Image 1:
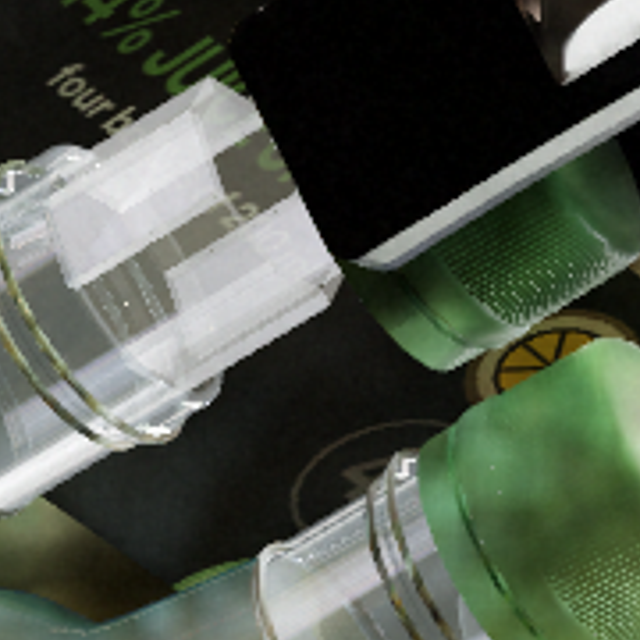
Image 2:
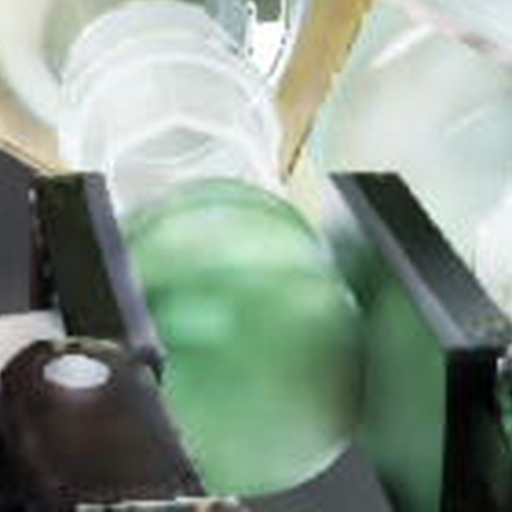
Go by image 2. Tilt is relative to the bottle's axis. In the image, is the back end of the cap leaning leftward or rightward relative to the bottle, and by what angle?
Rightward, 4°

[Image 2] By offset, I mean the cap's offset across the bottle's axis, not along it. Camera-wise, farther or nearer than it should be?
Farther

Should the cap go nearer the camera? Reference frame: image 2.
Yes

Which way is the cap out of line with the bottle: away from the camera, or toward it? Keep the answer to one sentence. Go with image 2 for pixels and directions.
It is out of line away from the camera.
